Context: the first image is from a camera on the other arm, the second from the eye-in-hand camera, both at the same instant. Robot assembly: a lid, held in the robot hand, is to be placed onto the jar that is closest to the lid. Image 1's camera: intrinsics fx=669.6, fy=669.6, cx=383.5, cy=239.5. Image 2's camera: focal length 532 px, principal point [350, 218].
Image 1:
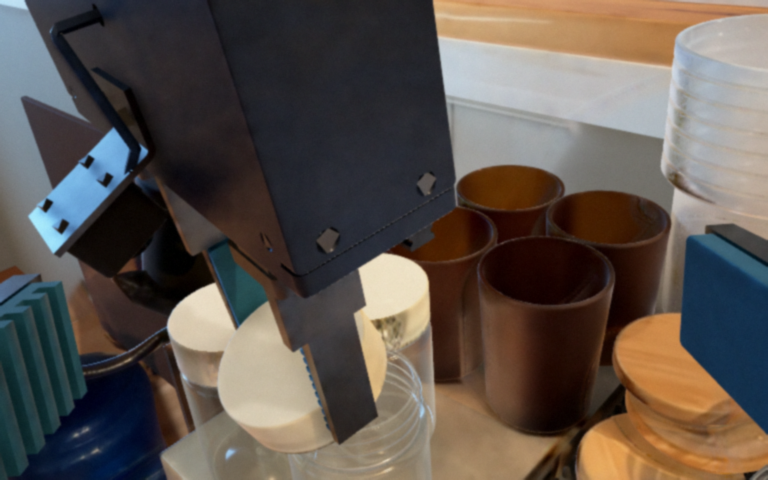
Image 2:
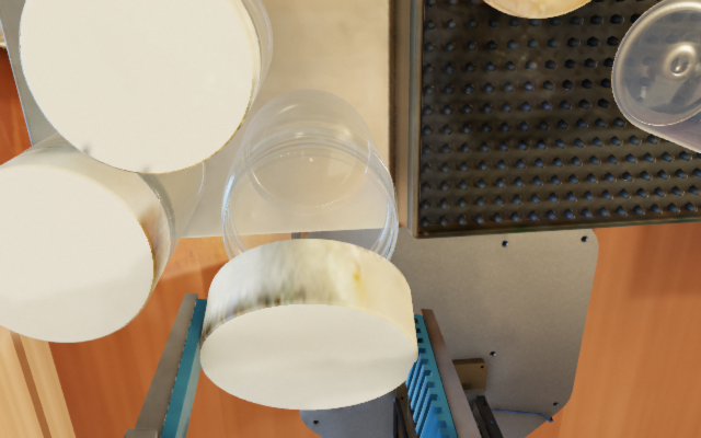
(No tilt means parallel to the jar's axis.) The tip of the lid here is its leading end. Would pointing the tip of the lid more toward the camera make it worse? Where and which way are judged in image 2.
Yes
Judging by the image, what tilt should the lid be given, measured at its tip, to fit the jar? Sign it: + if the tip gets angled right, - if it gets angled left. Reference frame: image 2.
-3°
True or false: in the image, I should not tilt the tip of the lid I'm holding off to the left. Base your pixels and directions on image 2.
False
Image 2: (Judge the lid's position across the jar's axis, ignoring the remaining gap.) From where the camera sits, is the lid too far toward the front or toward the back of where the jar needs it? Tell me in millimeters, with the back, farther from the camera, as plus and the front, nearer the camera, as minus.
+17 mm
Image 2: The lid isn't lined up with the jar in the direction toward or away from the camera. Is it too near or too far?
Too far
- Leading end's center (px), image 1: [314, 378]
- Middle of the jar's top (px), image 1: [351, 383]
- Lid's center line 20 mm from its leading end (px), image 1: [289, 351]
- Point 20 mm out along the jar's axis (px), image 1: [346, 345]
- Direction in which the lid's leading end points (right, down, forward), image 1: [0.38, 0.64, 0.66]
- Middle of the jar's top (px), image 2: [311, 234]
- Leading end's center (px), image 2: [310, 303]
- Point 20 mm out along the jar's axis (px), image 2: [312, 263]
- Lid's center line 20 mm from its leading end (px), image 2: [309, 363]
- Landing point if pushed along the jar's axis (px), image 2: [310, 281]
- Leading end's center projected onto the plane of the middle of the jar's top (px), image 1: [318, 405]
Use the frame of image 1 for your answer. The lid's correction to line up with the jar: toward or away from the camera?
Away
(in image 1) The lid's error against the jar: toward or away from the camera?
Toward
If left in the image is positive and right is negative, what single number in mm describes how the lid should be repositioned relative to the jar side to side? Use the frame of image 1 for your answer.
-14 mm
